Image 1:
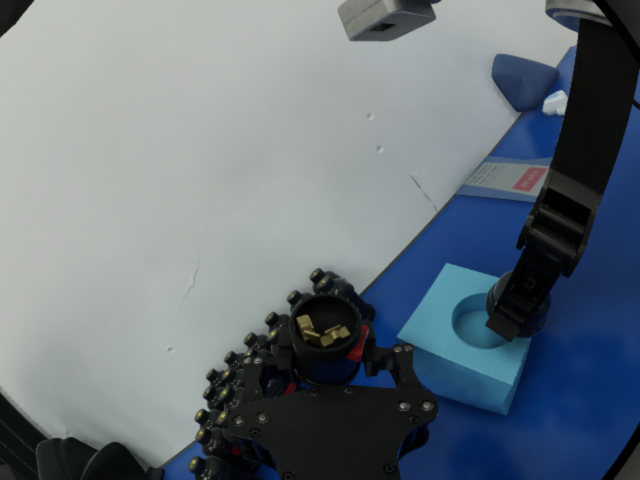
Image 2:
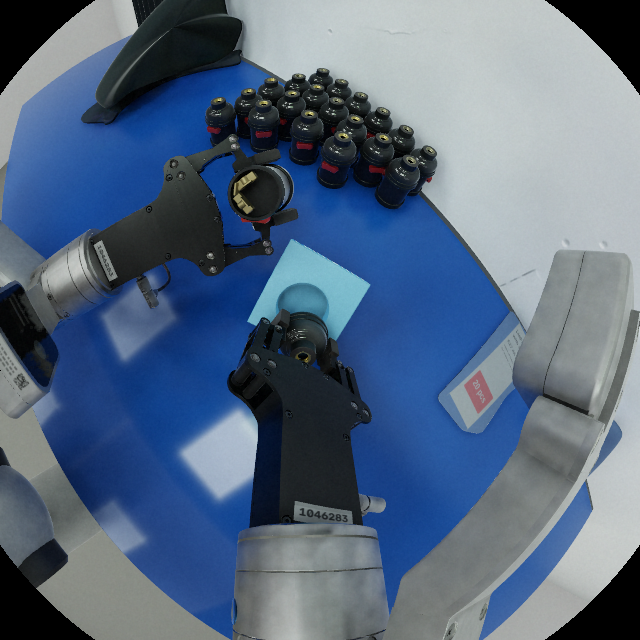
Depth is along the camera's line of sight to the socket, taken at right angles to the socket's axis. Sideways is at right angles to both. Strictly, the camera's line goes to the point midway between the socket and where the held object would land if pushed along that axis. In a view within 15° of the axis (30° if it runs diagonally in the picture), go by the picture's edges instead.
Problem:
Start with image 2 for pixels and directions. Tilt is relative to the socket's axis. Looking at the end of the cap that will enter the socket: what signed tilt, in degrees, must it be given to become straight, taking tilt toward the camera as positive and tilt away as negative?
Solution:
-15°
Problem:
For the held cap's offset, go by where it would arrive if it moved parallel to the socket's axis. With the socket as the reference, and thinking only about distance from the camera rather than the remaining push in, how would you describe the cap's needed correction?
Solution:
Closer to the camera
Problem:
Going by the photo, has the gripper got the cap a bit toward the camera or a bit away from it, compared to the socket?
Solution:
A bit away from the camera, 18.6 mm.
